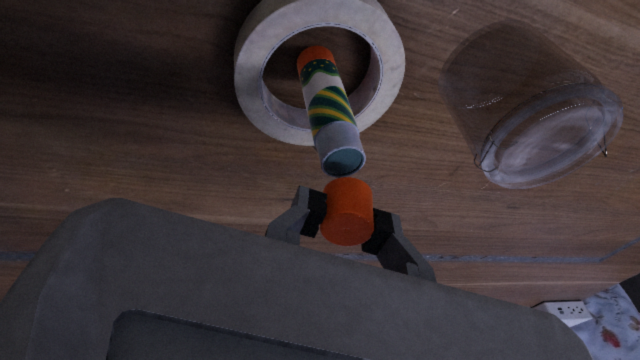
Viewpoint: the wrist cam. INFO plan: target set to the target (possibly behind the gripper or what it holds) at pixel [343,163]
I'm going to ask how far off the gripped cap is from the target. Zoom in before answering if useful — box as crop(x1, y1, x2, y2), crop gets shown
crop(270, 120, 400, 250)
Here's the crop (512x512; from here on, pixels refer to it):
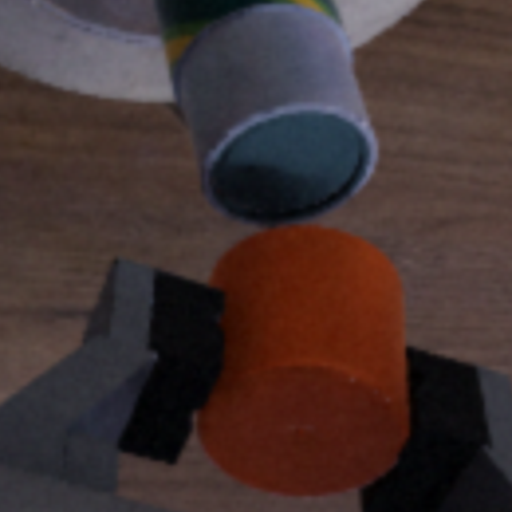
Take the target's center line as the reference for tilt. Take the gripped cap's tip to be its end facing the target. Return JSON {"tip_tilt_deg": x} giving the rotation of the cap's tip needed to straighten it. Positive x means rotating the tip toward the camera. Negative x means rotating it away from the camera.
{"tip_tilt_deg": 10}
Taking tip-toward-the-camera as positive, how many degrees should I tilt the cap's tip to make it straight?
10 degrees
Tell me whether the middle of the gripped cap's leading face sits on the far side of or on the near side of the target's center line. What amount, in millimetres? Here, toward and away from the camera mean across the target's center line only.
11 mm to the far side
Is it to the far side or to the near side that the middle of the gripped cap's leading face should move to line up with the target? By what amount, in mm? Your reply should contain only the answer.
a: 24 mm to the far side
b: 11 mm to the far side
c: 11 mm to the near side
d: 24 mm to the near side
c
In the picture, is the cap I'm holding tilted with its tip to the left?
No
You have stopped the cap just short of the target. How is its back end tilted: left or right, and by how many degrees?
Left, 12°
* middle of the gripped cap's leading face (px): (304, 296)
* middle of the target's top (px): (289, 170)
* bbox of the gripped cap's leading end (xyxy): [207, 224, 403, 361]
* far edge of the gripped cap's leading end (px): (319, 361)
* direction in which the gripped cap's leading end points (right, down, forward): [0.07, -0.68, 0.73]
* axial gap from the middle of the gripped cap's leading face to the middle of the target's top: 13 mm
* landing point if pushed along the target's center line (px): (285, 225)
